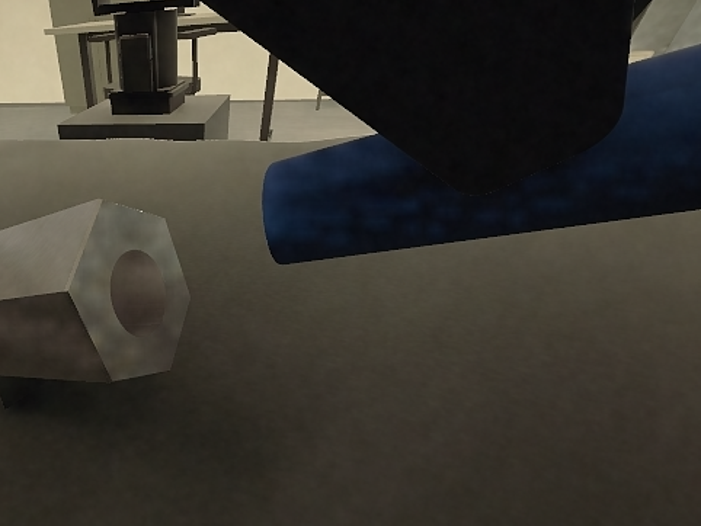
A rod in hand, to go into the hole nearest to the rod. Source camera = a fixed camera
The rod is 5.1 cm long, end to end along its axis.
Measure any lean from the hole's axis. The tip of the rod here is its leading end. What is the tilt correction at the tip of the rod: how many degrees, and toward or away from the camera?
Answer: 3.7° away from the camera
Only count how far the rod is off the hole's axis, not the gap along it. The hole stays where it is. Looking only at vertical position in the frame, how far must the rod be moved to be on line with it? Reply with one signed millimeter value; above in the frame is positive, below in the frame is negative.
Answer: -9.2 mm
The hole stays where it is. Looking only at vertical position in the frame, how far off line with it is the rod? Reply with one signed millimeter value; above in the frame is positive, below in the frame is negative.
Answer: +9.2 mm
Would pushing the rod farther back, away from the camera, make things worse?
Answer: Yes
